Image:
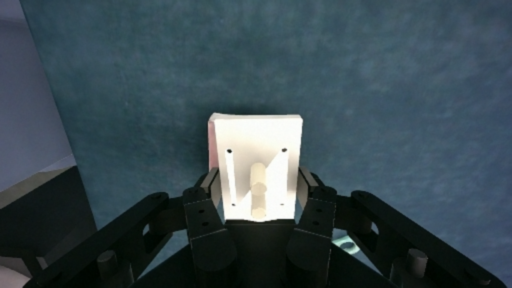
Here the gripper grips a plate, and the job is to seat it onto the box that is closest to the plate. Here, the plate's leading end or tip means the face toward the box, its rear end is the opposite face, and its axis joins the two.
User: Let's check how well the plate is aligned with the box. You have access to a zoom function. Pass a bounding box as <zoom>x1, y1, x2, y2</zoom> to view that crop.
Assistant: <zoom>180, 70, 370, 260</zoom>
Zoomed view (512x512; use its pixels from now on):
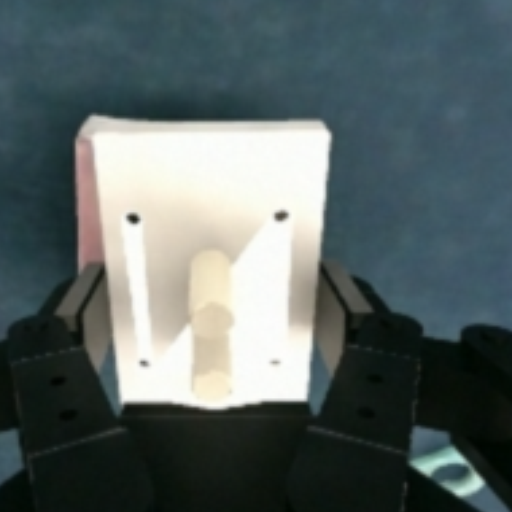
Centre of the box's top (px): (158, 253)
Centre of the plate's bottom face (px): (212, 279)
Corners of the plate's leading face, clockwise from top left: (99, 122), (322, 119), (299, 401), (127, 402)
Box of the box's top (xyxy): [74, 137, 253, 349]
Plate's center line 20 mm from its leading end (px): (212, 320)
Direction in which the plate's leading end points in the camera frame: [0.00, -0.41, 0.91]
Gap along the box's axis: 11.1 mm
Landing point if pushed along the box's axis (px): (212, 260)
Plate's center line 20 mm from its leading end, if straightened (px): (212, 321)
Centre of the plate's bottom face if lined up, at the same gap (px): (155, 272)

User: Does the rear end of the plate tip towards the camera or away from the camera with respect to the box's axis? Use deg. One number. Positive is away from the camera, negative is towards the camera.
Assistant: -1

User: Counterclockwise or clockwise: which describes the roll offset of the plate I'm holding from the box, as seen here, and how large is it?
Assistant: Counterclockwise, 6°.

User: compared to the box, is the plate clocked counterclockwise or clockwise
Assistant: counterclockwise
